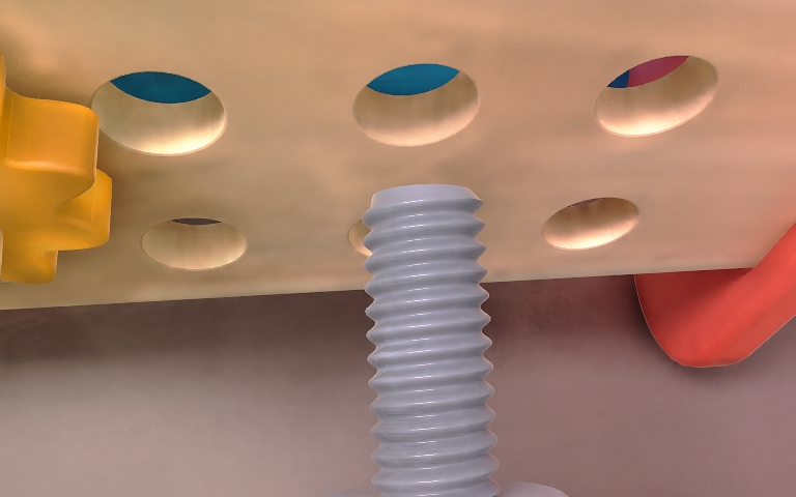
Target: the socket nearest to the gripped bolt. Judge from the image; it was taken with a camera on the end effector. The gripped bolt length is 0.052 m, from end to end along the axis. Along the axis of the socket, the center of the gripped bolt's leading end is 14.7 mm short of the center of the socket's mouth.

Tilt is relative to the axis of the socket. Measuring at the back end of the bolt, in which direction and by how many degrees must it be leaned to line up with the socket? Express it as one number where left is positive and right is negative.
-5.3°
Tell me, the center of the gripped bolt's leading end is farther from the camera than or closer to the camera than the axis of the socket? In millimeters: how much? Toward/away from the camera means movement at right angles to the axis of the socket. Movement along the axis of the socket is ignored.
0.3 mm closer
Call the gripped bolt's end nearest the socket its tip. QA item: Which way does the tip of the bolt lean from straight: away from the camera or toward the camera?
The tip leans 22.6° toward the camera.
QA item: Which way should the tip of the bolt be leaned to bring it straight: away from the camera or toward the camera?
The tip should be leaned 22.6° away from the camera.
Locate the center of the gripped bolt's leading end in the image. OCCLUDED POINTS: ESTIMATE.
[425, 193]
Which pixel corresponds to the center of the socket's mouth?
[416, 106]
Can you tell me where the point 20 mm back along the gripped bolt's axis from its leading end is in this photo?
[432, 348]
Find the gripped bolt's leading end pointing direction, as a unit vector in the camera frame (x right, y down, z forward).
[-0.04, -0.99, 0.13]
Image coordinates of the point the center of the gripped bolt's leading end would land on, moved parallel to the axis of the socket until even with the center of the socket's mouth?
[412, 106]
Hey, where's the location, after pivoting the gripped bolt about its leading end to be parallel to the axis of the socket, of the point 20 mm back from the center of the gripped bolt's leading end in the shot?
[445, 333]
